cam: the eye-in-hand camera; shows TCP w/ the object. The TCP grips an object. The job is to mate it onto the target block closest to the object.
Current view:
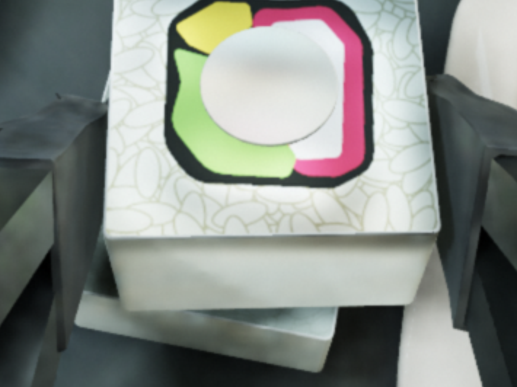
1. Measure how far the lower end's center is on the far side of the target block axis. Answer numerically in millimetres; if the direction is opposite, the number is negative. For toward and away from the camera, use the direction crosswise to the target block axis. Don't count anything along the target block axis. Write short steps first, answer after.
Lower end at (265,175), target block at (220,183)
Gap along the axis ≈ 3.5 mm
Pushed straight on, it lands at (265,184)
Its miss has a component of 2.2 px toward the camera
Scale that way ≈ 6.89 px/mm
Offset = 2.2 / 6.89 = 0.3 mm
=> -0.3
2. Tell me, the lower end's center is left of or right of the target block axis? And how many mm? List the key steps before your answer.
Lower end at (265,175), target block at (220,183)
Gap along the axis ≈ 3.5 mm
Pushed straight on, it lands at (265,184)
Its miss has a component of 45.2 px right
Scale that way ≈ 7.35 px/mm
Offset = 45.2 / 7.35 = 6.1 mm
=> right, 6.1 mm
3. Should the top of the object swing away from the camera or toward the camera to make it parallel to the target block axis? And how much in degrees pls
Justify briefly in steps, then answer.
Lower end at (265,175)
20 mm back along its center line: (268,100)
If it were straight, that would be at (268,116)
The difference has a component of 16.6 px away from the camera
At about 7.76 px/mm, that's 16.6 / 7.76 = 2.1 mm
Its top leans asin(2.1 / 20) = 6° that way, so its lower end points toward the camera
=> toward, 6 degrees
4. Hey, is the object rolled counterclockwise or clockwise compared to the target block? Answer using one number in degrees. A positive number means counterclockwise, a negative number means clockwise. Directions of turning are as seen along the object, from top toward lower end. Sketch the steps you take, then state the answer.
Across its lower end, its midline runs from (127,177) to (401,173)
Matched to the target block, that would run from (131,151) to (401,200)
So it's rolled about 13° counterclockwise
=> 13
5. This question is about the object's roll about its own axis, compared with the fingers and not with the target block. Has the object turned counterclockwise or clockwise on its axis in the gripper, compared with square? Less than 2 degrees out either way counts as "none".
none
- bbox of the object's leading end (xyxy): [121, 55, 413, 313]
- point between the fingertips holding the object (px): (266,111)
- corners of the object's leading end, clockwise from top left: (131,57), (391,55), (413,307), (121,313)
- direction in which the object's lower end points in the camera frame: [-0.06, 0.48, 0.88]
